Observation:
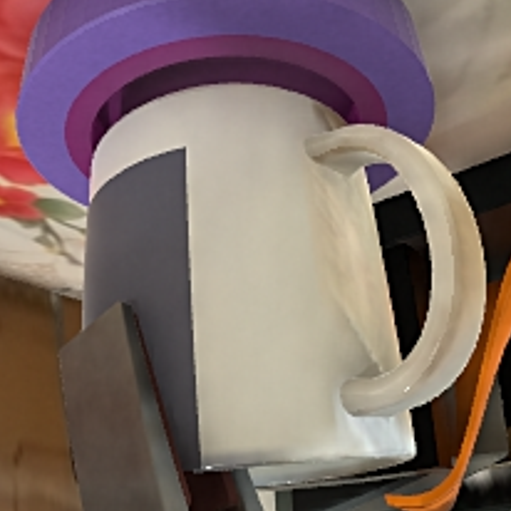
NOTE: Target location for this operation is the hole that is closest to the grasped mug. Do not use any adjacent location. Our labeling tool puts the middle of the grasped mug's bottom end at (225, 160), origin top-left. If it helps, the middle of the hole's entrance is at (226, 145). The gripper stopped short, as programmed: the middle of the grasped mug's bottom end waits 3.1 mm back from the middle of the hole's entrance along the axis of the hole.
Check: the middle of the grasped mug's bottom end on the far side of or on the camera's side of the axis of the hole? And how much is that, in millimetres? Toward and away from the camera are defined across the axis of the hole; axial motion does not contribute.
Far side, 3.8 mm
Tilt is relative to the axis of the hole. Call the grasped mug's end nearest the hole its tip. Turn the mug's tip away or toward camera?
toward
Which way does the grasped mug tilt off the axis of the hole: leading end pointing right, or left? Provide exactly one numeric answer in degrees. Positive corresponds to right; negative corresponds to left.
-1
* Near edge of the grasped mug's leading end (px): (222, 79)
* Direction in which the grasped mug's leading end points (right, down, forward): [-0.09, -0.87, 0.49]
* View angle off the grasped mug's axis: 56°
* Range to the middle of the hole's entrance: 18.5 cm
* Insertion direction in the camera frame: [-0.07, -0.89, 0.46]
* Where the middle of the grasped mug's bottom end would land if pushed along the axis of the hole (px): (225, 152)
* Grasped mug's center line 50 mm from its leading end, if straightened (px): (233, 319)
